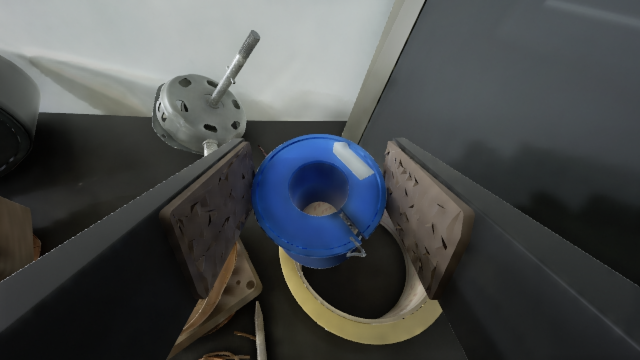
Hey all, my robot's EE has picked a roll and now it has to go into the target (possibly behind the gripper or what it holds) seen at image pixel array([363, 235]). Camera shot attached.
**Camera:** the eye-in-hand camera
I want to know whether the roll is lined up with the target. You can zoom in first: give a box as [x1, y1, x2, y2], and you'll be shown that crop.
[160, 10, 510, 360]
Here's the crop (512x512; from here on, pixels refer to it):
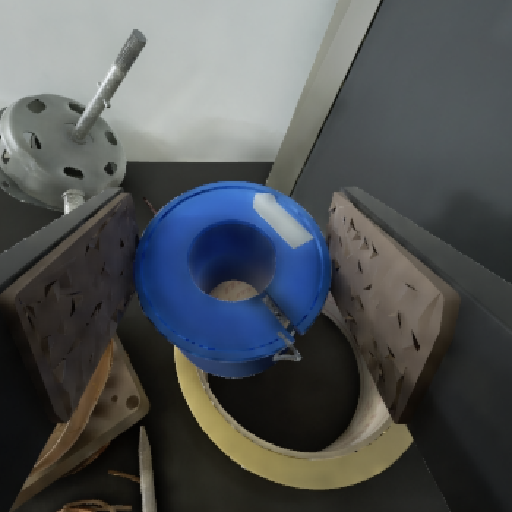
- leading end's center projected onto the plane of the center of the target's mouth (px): (234, 316)
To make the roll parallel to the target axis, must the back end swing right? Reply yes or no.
no
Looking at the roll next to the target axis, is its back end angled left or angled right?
right
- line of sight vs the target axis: 23°
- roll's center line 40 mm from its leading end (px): (232, 264)
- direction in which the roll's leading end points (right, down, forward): [0.01, 0.47, 0.88]
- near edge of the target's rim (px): (283, 449)
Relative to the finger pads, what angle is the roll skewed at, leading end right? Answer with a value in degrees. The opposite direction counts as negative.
0
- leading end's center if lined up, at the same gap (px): (301, 322)
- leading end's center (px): (233, 308)
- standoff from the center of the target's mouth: 8.1 mm
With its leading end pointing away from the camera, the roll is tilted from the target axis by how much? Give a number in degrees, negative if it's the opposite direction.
+8
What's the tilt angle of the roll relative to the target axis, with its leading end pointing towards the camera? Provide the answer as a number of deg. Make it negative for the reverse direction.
-8
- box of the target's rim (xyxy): [196, 248, 405, 452]
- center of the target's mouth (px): (298, 330)
